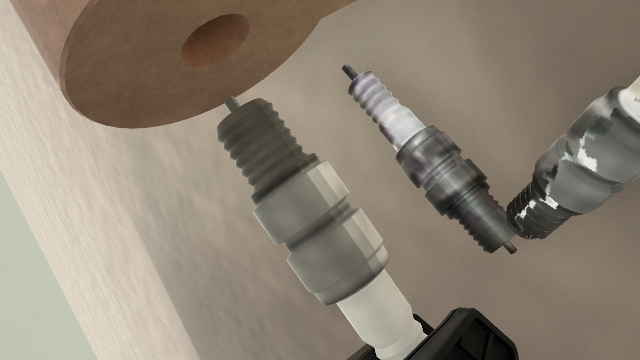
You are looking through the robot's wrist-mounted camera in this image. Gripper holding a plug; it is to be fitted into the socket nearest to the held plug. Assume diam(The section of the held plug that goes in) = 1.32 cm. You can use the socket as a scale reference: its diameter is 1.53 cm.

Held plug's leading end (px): [227, 97]
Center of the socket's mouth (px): [216, 41]
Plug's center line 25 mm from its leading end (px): [298, 198]
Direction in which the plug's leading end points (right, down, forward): [-0.58, -0.82, 0.00]
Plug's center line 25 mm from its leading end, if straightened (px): [293, 200]
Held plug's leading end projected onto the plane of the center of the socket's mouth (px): [204, 61]
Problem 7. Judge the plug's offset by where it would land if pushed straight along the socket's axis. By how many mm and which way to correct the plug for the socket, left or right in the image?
4 mm right
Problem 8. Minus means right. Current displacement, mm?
4 mm
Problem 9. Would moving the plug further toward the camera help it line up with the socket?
Yes
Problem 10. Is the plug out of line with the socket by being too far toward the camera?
No
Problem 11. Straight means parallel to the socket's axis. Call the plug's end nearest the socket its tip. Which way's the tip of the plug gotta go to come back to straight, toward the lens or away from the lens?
Away
